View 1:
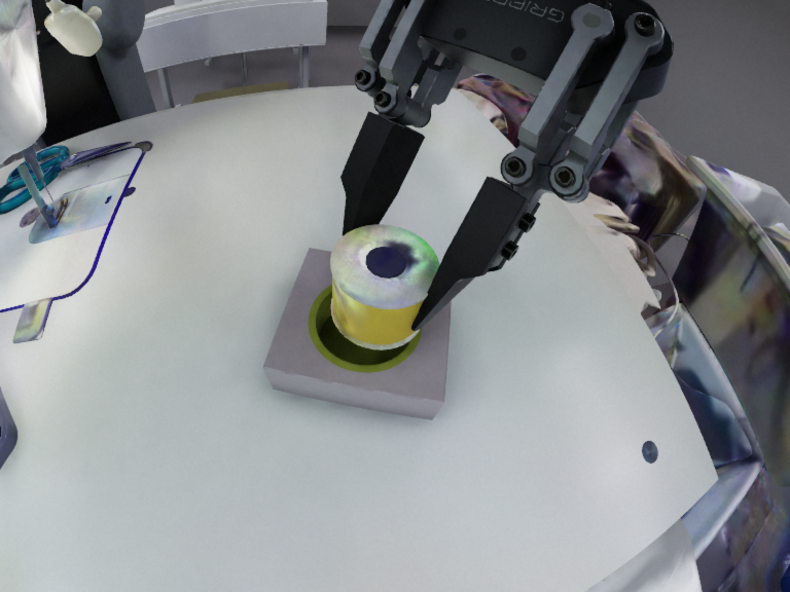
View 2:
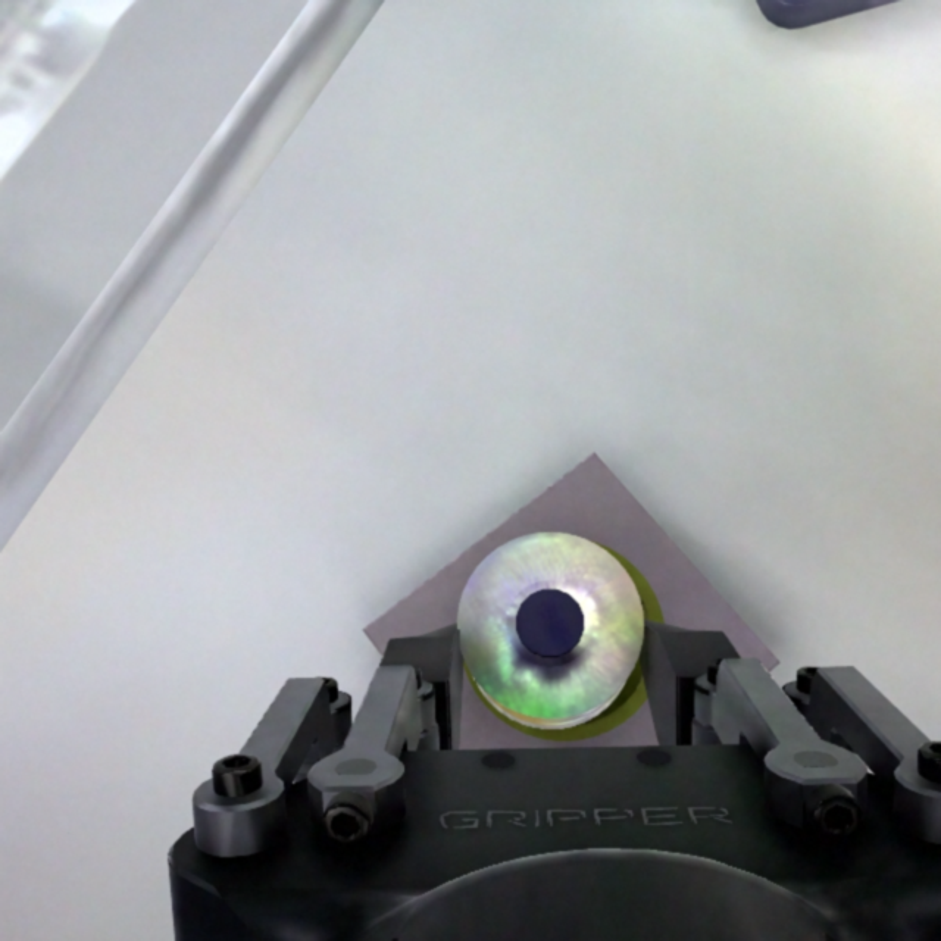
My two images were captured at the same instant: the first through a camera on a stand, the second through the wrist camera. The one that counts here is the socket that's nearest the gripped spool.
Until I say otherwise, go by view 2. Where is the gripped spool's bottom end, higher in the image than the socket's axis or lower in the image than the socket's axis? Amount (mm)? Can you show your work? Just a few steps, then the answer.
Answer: Lower end at [549, 644], socket at [562, 635]
Gap along the axis ≈ 8.5 mm
Pushed straight in, it lands at [549, 650]
Its miss has a component of 15.1 px down in the image
Scale that way ≈ 4.28 px/mm
Offset = 15.1 / 4.28 = 3.5 mm
So: lower, 3.5 mm

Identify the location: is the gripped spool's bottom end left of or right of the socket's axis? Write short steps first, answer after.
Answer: Lower end at [549, 644], socket at [562, 635]
Gap along the axis ≈ 8.5 mm
Pushed straight in, it lands at [549, 650]
Its miss has a component of 13.0 px left
Scale that way ≈ 4.3 px/mm
Offset = 13.0 / 4.3 = 3.0 mm
So: left

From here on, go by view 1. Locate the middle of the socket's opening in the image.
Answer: [365, 320]

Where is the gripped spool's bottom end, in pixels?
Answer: [377, 308]

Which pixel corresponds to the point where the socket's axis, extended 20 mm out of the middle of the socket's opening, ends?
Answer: [367, 291]

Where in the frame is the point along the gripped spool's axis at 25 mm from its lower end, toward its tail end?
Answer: [385, 267]

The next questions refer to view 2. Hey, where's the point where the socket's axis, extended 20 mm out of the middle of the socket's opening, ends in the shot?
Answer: [563, 618]

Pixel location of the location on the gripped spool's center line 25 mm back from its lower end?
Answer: [549, 625]

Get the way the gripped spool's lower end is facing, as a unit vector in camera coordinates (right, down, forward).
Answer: [0.07, 0.31, 0.95]

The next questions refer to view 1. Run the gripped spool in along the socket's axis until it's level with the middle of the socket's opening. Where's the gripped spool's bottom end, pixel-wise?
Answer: [376, 320]
